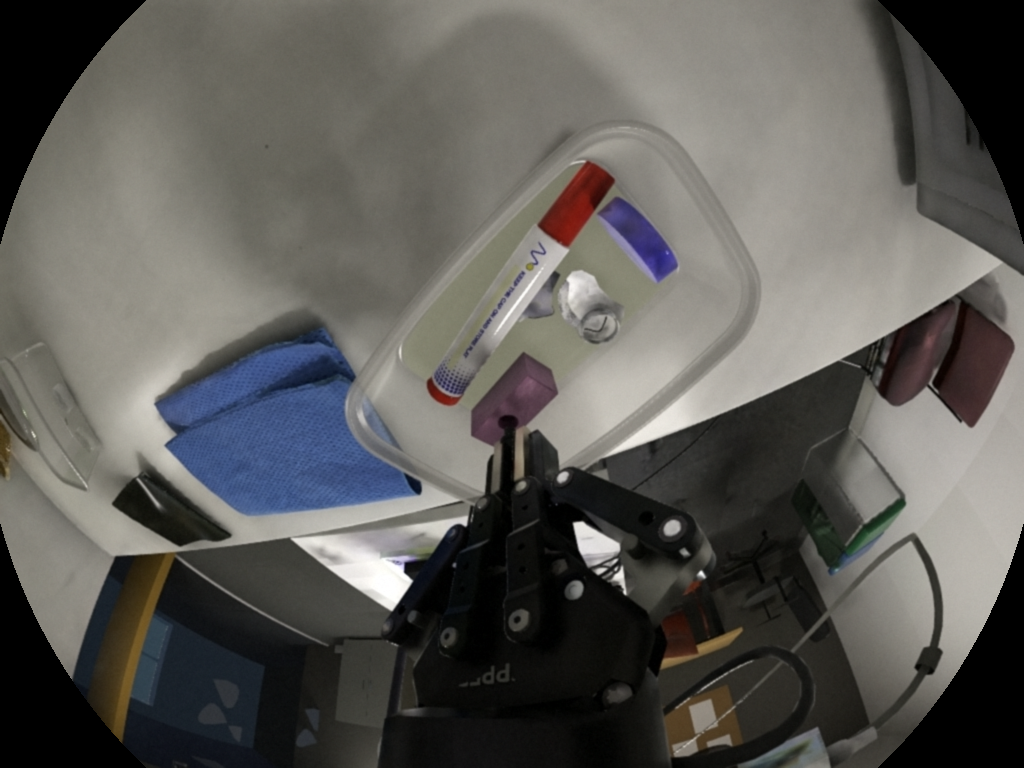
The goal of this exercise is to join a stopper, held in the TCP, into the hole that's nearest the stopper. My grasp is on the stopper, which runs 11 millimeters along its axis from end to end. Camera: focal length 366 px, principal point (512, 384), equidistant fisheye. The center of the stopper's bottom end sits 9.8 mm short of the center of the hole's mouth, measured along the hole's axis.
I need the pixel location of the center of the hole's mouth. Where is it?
(508, 422)
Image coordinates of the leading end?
(509, 430)
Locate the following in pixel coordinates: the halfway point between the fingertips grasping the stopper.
(521, 444)
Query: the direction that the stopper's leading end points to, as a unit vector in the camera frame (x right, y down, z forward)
[-0.09, -0.54, 0.84]
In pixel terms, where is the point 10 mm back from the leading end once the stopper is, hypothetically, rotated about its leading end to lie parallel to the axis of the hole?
(511, 444)
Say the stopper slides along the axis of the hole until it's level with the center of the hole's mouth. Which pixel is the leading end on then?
(508, 417)
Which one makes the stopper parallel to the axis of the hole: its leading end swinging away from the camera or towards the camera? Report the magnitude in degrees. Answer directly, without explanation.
towards, 3°
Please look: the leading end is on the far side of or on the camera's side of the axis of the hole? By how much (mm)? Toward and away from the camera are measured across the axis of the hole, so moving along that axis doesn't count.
camera's side, 4 mm
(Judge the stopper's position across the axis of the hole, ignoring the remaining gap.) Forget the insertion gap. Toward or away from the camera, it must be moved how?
Away from the camera
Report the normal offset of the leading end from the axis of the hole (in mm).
4 mm
